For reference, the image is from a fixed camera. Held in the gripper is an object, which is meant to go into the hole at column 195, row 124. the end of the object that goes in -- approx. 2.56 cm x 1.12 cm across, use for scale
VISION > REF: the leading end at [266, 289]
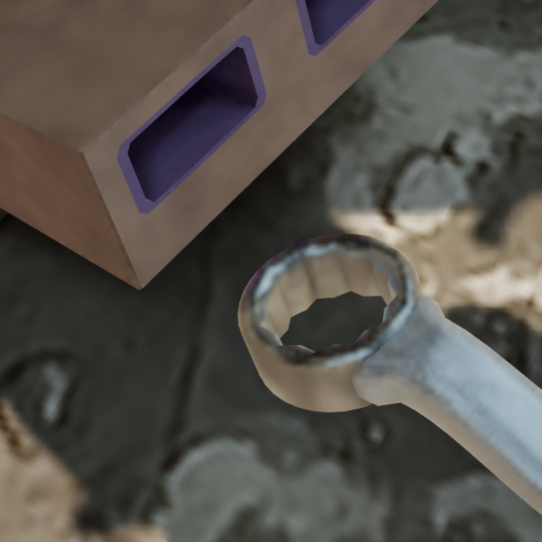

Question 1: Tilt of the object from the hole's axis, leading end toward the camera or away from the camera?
Away
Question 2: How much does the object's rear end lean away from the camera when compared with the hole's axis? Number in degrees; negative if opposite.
-4
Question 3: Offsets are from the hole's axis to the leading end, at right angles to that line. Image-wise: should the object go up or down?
Up
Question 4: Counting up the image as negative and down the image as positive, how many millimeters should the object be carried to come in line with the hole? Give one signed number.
-18.5 mm
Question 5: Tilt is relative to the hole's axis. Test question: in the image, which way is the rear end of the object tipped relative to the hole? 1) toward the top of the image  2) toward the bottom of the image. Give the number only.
1
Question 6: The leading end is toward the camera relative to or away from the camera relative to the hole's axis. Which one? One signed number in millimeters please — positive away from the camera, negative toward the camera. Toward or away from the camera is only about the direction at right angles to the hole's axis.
-0.3
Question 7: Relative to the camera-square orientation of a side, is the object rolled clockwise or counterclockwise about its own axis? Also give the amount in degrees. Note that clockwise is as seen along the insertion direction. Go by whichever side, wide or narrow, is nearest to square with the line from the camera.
Clockwise, 30 deg
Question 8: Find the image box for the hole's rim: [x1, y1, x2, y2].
[124, 41, 259, 207]
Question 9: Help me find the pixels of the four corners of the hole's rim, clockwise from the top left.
[124, 146], [241, 41], [259, 103], [149, 207]
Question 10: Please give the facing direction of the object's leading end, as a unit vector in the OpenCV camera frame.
[-0.63, -0.26, 0.73]
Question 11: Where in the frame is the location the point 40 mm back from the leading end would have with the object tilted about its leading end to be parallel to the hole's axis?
[506, 416]
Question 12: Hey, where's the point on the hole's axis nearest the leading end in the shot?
[321, 178]
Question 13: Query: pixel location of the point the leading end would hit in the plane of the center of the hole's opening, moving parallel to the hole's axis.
[146, 224]
